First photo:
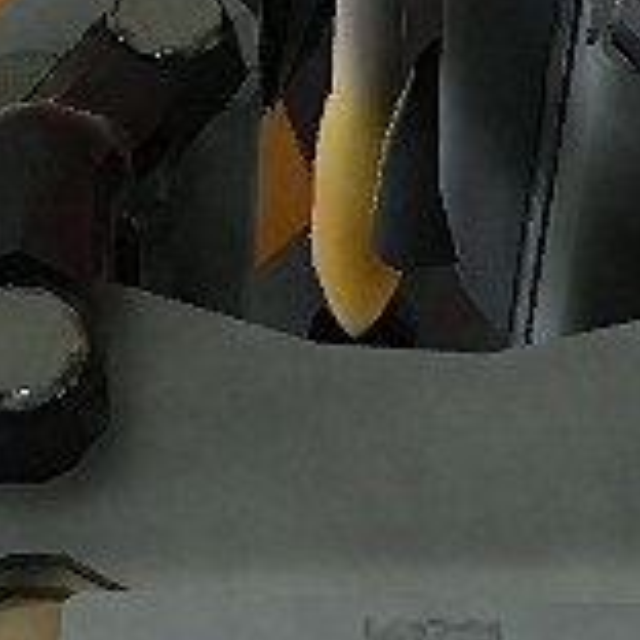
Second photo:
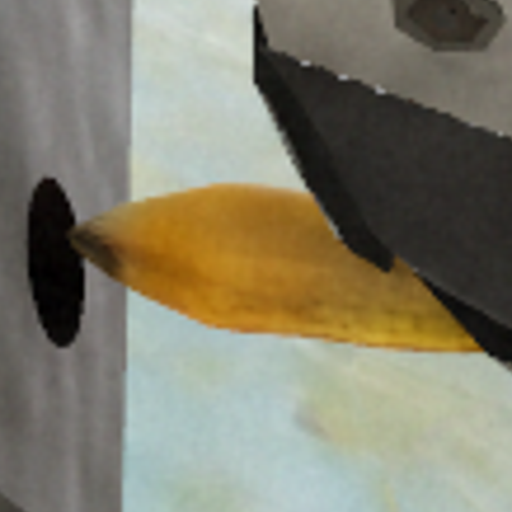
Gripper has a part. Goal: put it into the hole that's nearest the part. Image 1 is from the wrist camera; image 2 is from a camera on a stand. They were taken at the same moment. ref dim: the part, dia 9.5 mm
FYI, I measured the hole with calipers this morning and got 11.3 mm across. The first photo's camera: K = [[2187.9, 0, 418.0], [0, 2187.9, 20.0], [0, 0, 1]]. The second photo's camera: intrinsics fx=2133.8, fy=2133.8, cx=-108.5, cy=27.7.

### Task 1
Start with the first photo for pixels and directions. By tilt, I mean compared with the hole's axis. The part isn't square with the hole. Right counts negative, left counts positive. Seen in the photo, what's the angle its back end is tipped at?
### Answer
-12°

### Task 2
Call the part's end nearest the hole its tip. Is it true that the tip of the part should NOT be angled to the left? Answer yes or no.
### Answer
yes

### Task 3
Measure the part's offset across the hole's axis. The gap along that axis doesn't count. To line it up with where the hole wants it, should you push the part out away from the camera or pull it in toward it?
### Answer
Push out

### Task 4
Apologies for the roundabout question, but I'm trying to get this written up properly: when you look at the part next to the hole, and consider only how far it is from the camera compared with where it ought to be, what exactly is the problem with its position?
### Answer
It's too close to the camera

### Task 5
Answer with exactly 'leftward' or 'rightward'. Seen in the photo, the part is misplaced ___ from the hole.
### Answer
leftward

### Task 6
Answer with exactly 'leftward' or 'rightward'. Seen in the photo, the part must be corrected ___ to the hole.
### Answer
rightward

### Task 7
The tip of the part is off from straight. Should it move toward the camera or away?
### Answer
away
